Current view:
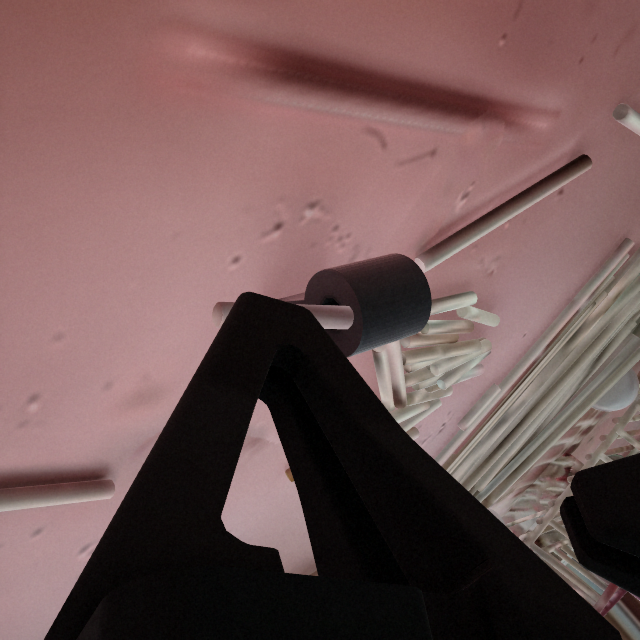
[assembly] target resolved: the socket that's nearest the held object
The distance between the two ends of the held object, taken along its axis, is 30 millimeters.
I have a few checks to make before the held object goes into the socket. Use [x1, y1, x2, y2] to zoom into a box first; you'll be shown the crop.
[300, 270, 420, 390]
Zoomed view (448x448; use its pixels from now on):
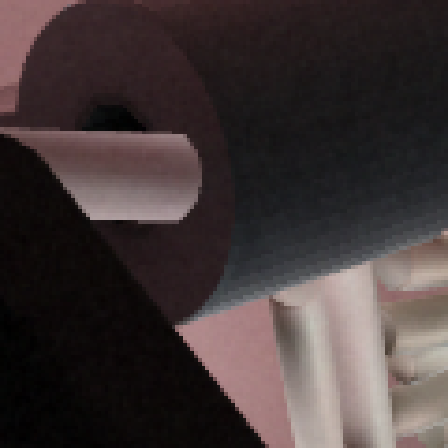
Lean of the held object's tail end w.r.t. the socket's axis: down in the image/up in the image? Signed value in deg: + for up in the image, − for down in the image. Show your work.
Leading end at [178, 177]
10 mm back along its center line: [32, 174]
If it were straight, that would be at [40, 218]
The difference has a component of 44.8 px up in the image
At about 18.57 px/mm, that's 44.8 / 18.57 = 2.4 mm
Its tail end leans asin(2.4 / 10) = 14° that way, so its leading end points down in the image
=> 14
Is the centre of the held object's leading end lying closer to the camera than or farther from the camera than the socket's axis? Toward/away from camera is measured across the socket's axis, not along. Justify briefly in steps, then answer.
Leading end at [178, 177], socket at [119, 166]
Gap along the axis ≈ 2.0 mm
Pushed straight in, it lands at [205, 169]
Its miss has a component of 81.3 px closer to the camera
Scale that way ≈ 10.8 px/mm
Offset = 81.3 / 10.8 = 7.5 mm
=> closer
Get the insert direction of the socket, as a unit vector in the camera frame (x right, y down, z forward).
[0.77, -0.22, 0.60]
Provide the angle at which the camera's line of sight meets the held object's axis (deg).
52
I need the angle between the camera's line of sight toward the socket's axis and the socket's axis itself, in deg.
52
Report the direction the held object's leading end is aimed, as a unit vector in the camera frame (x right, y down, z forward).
[0.81, 0.02, 0.58]
